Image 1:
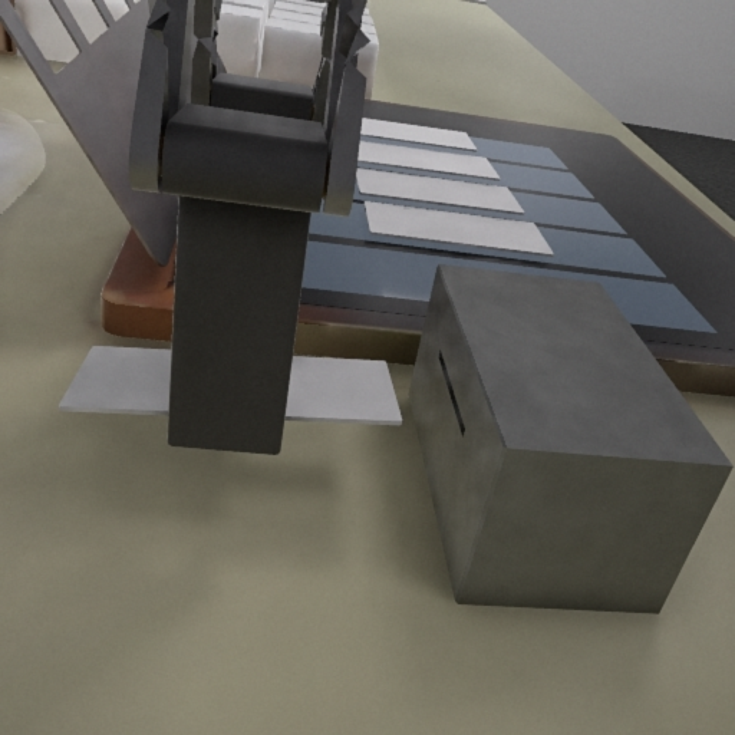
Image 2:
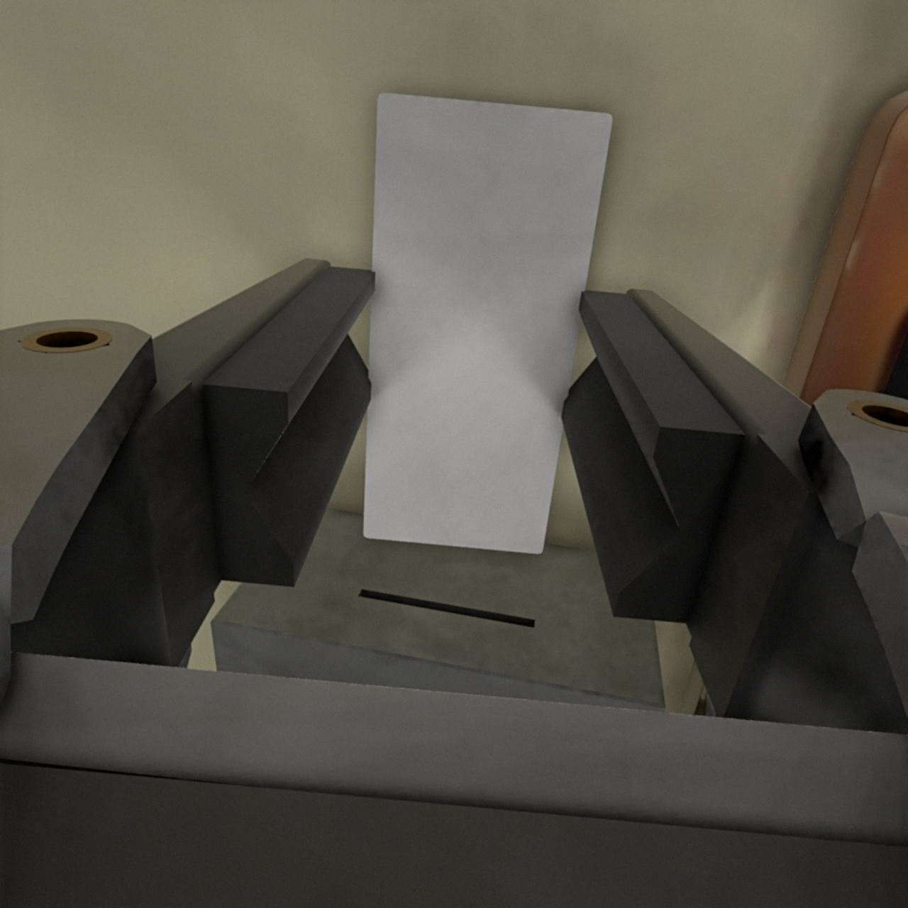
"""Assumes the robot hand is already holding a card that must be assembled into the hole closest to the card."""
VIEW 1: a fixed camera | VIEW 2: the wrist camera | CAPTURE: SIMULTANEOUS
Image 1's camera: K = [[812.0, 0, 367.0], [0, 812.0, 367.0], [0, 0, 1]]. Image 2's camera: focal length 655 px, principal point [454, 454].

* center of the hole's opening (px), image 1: [450, 390]
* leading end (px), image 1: [393, 390]
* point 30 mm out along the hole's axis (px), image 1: [329, 379]
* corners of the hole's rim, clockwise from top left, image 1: [440, 348], [465, 429], [462, 437], [438, 356]
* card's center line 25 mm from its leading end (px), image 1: [290, 385]
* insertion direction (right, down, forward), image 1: [0.98, 0.09, 0.16]
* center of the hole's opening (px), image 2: [445, 607]
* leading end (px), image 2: [452, 544]
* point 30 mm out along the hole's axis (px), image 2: [455, 474]
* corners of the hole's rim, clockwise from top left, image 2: [361, 588], [535, 619], [534, 627], [357, 596]
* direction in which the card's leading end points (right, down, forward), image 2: [-0.08, 0.91, 0.40]
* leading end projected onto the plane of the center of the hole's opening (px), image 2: [448, 602]
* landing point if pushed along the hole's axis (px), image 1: [449, 395]
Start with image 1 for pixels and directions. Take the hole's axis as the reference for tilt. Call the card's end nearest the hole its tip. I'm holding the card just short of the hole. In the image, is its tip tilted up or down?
Up
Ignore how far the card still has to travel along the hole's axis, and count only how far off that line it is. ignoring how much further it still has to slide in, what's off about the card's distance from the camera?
it's too far
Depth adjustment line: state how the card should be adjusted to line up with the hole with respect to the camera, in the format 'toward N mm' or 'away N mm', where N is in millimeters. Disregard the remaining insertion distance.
toward 1 mm
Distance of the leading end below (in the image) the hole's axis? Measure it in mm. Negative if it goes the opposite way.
1
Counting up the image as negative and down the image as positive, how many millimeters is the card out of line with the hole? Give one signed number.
+1 mm
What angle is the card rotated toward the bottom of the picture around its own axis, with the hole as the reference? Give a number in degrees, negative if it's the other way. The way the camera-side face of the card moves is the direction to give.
-8
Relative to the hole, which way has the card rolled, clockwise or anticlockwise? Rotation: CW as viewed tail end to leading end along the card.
anticlockwise
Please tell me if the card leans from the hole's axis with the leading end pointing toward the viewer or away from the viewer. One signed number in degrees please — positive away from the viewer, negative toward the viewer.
-2
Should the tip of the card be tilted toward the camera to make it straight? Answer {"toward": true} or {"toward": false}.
{"toward": false}
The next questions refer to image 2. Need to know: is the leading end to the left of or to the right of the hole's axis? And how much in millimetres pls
0 mm
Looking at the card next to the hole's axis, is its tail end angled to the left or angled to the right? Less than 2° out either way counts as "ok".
ok
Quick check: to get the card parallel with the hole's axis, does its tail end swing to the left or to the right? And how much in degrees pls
left, 1°
